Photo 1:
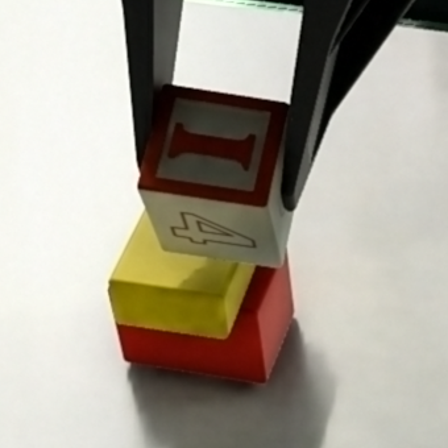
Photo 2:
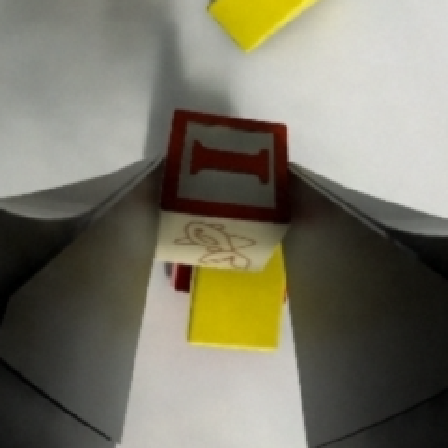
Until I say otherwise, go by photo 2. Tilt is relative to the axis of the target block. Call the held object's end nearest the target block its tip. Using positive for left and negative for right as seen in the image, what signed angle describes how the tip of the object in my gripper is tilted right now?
2°

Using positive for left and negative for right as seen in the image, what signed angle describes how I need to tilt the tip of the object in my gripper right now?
-2°

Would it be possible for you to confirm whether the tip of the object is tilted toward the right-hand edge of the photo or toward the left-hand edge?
It is tilted toward the left-hand edge.

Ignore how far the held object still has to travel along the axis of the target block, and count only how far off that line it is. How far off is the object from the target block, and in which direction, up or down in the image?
10.8 mm up

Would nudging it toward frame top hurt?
Yes

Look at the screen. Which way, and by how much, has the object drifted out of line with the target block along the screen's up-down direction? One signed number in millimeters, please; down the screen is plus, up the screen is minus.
-10.8 mm

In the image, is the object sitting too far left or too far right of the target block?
Left

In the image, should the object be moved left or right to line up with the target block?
Right

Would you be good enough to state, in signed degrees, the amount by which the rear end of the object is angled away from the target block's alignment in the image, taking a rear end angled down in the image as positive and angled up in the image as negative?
-23°
